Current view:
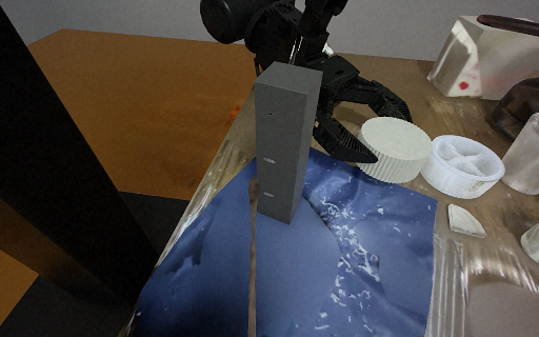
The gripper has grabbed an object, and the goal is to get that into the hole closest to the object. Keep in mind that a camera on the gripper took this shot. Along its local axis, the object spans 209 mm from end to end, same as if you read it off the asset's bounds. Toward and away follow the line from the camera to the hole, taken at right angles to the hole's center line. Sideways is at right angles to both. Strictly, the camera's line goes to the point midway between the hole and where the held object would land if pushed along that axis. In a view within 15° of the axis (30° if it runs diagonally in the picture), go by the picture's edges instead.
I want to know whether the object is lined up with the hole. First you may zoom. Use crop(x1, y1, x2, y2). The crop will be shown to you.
crop(200, 120, 310, 230)
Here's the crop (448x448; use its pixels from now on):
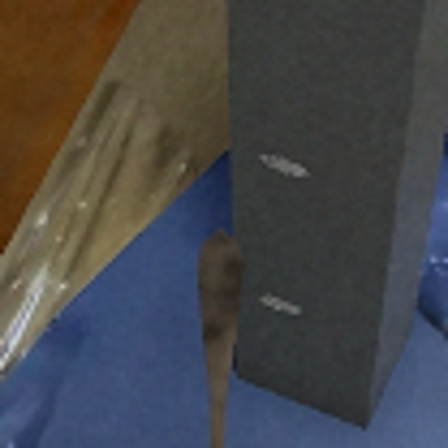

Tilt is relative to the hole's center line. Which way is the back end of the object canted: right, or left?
It's canted right.

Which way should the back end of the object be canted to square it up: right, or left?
It should be canted left.

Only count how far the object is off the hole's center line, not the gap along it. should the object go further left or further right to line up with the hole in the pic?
further right

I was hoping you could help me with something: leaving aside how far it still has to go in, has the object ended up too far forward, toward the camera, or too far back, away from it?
forward
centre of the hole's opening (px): [283, 165]
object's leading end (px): [220, 231]
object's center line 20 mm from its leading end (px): [220, 306]
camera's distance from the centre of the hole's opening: 24.7 cm
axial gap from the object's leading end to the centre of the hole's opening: 30.7 mm
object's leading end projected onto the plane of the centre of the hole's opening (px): [281, 142]
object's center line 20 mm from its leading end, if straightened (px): [175, 298]
